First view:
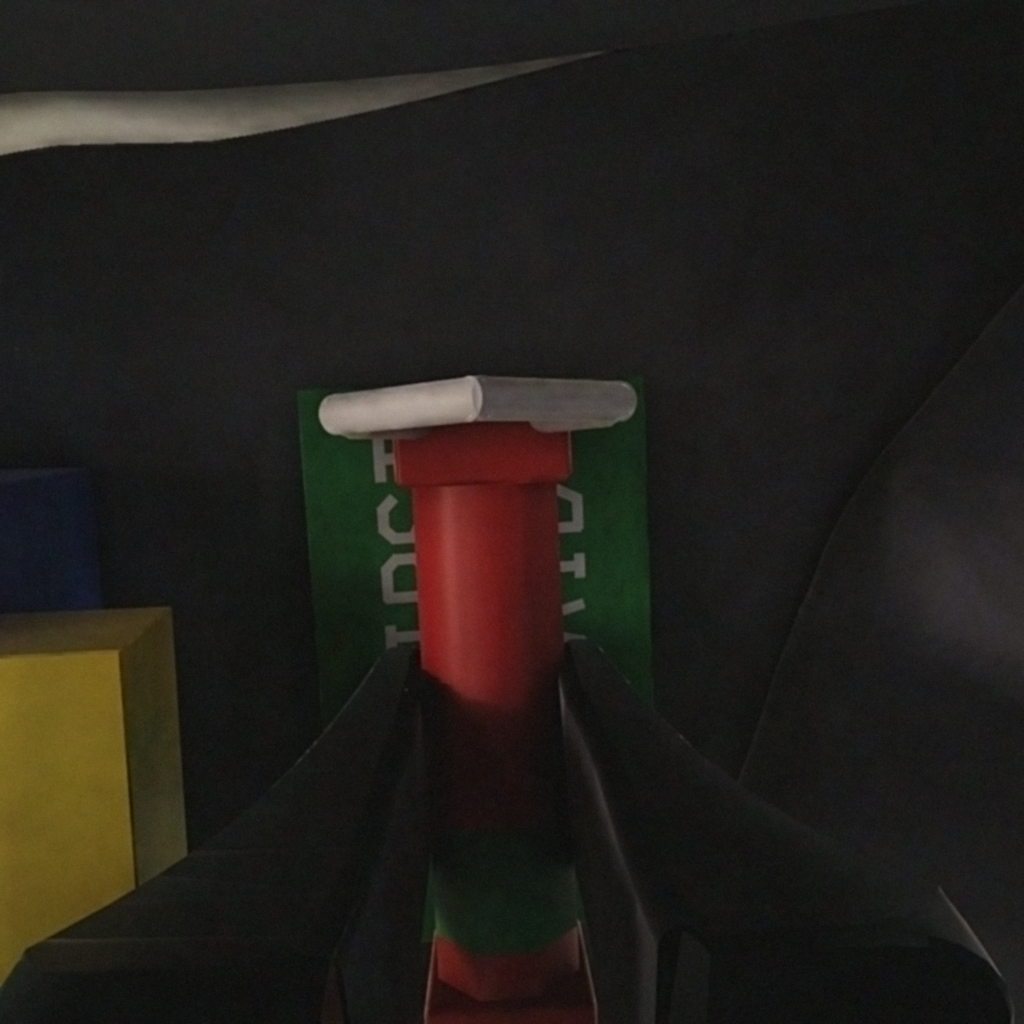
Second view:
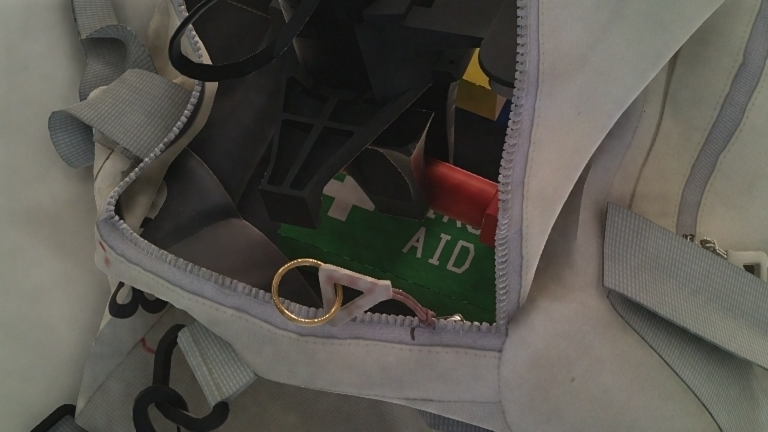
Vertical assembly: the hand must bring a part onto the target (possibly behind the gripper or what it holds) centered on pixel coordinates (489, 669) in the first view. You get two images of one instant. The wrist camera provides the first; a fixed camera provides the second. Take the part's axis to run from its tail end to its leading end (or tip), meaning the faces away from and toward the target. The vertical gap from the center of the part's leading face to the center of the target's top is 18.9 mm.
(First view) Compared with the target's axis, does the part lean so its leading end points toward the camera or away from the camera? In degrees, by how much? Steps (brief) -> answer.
Leading end at (496, 702)
50 mm back along its center line: (500, 846)
If it were straight, that would be at (558, 882)
The difference has a component of 52.6 px toward the camera
At about 10.05 px/mm, that's 52.6 / 10.05 = 5.2 mm
Its tail end leans asin(5.2 / 50) = 6° that way, so its leading end points away from the camera
Answer: away, 6°
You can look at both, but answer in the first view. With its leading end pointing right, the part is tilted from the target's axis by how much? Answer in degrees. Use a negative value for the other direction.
4
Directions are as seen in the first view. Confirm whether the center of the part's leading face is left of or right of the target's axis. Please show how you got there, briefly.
Leading end at (496, 702), target at (489, 669)
Gap along the axis ≈ 18.9 mm
Pushed straight on, it lands at (483, 665)
Its miss has a component of 5.0 px left
Scale that way ≈ 5.81 px/mm
Offset = 5.0 / 5.81 = 0.9 mm
Answer: left
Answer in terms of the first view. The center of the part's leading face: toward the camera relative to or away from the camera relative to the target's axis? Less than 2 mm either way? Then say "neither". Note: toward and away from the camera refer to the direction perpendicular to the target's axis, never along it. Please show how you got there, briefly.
The first view: leading end at (496, 702), target at (489, 669)
The second view: leading end at (413, 192), target at (411, 216)
Let g be the gap along the axis, d the offset away from the first view's camera, and s the offset to the right in the first view
s ≈ -0.9 mm
In the first view it looks 4.9 mm out along the axis: 0.31 g + 0.95 d + 0.01 s = 4.9
In the second view it looks 10.0 mm out along the axis: 0.5 g + 0.1 d - 0.86 s = 10.0
Solving: g = 18.6 mm, d = -0.9 mm
Answer: neither
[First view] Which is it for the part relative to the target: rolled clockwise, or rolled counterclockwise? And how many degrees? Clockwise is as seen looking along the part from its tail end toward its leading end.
0°
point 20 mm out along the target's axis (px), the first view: (504, 708)
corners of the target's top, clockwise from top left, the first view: (293, 388), (646, 373), (661, 914), (337, 956)
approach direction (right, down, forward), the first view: [-0.13, -0.11, 0.98]
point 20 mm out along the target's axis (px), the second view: (411, 192)
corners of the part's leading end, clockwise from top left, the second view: (325, 132), (523, 213), (504, 253), (304, 170)
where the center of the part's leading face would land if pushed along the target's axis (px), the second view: (413, 214)
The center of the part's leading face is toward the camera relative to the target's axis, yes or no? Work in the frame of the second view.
no
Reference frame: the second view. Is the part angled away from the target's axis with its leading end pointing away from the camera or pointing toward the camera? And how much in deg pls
toward, 4°
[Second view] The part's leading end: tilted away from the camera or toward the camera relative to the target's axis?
toward
